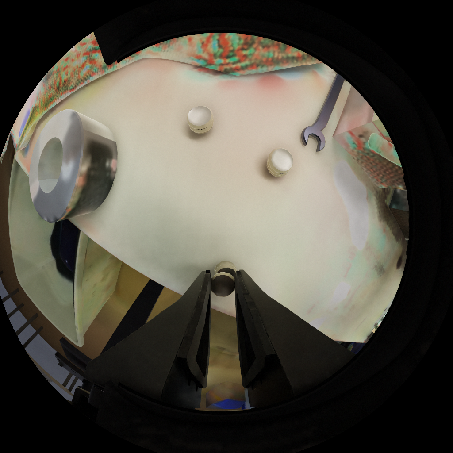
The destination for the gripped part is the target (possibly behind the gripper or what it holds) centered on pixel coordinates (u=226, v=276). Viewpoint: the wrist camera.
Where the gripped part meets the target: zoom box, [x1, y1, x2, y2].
[170, 220, 270, 320]
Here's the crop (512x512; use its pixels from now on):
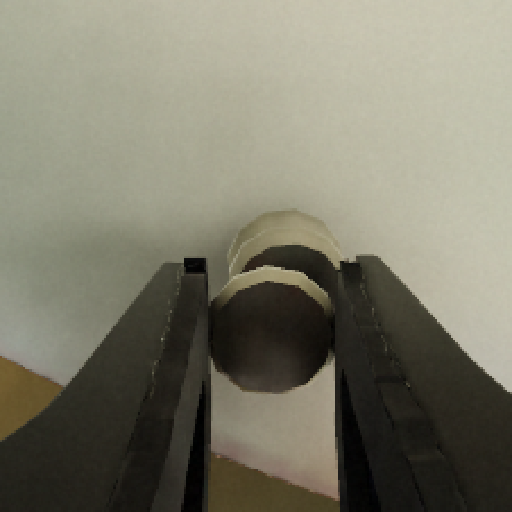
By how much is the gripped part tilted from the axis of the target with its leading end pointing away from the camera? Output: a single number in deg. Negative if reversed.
15
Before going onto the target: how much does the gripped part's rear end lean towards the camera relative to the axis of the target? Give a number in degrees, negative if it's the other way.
15
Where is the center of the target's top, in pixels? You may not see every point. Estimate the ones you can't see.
[289, 290]
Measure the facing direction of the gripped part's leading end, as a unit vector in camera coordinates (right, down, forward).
[-0.04, 0.05, 1.00]
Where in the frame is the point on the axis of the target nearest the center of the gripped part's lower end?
[292, 327]
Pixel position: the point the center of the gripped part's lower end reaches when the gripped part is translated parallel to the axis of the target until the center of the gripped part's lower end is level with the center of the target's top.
[269, 290]
